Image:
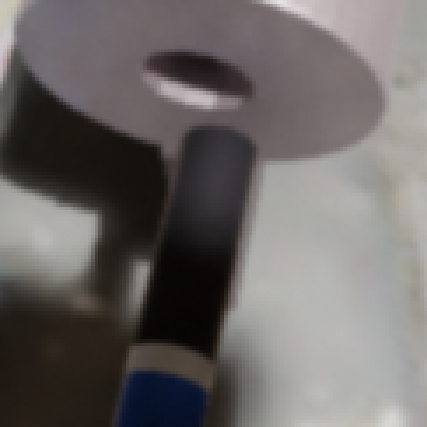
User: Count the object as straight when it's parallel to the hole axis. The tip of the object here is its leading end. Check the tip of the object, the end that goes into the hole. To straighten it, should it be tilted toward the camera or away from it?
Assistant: Toward the camera
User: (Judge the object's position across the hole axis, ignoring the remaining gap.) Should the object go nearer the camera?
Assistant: Yes
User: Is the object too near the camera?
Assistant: No
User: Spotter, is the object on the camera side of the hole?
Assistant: No
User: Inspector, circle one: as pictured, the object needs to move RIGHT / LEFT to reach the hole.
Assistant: Left
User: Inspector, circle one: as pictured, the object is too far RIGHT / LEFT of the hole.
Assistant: Right
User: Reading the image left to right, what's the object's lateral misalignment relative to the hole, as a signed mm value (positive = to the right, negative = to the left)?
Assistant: +3 mm
